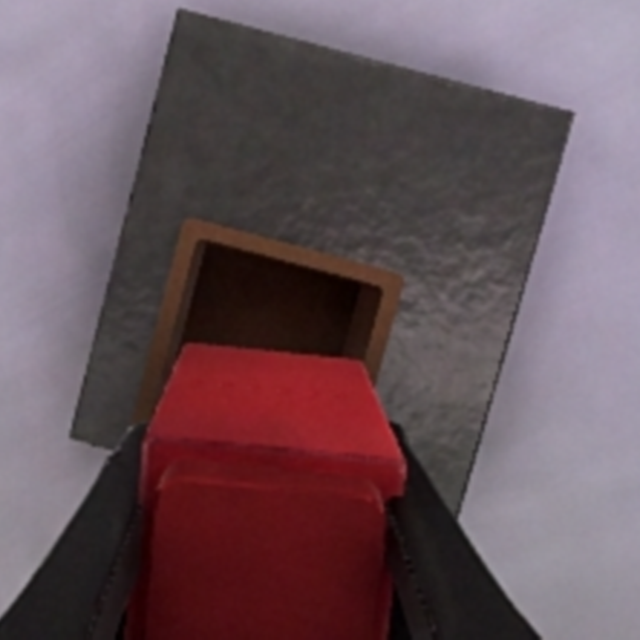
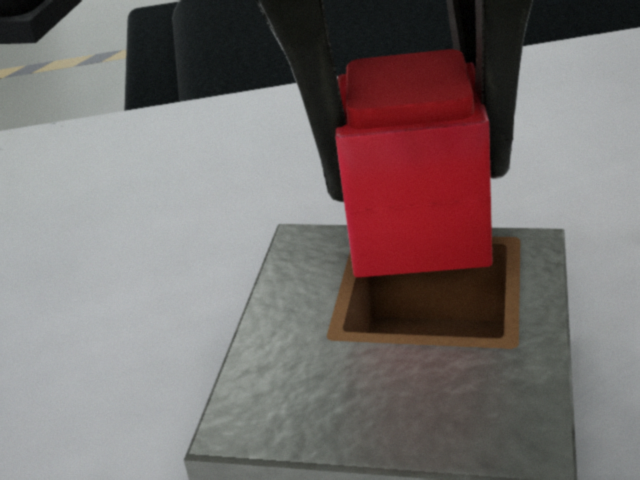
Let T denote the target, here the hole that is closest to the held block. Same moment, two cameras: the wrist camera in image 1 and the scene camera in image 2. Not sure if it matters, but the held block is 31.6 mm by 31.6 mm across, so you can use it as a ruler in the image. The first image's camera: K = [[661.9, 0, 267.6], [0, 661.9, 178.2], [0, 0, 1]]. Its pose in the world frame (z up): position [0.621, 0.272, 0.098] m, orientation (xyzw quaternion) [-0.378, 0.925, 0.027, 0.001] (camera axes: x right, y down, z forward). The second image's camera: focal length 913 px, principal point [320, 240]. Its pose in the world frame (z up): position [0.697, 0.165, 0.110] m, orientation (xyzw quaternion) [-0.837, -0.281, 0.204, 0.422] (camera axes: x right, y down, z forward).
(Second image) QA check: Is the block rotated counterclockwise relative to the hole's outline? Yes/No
Yes

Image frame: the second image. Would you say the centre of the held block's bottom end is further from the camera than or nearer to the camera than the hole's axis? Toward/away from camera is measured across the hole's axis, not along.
Further

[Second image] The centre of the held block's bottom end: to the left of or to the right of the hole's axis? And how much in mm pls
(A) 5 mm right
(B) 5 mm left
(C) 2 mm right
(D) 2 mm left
D

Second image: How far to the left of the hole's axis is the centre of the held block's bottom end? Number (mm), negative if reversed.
2

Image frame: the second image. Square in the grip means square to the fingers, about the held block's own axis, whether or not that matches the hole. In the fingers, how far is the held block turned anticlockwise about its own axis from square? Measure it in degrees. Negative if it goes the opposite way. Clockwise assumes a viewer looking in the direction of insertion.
-6

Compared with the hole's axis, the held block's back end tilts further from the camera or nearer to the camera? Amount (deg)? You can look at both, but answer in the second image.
0°

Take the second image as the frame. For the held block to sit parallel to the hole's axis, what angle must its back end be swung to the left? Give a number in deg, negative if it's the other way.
-1

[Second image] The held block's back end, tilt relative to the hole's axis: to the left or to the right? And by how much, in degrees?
1° left
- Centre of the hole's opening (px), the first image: [265, 354]
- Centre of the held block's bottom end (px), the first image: [264, 440]
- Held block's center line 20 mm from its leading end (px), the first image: [263, 501]
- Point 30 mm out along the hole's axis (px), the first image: [260, 423]
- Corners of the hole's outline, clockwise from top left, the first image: [197, 237], [384, 287], [334, 470], [149, 420]
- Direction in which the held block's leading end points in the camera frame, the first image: [0.00, -0.05, 1.00]
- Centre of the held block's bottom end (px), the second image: [418, 233]
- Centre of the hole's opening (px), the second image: [428, 285]
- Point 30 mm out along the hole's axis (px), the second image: [423, 174]
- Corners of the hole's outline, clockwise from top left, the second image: [364, 241], [507, 244], [503, 338], [341, 331]
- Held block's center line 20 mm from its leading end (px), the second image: [413, 161]
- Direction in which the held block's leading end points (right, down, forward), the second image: [0.12, 0.82, 0.56]
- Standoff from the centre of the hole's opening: 6 mm
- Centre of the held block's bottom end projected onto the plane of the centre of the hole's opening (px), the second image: [419, 253]
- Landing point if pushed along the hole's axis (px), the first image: [265, 425]
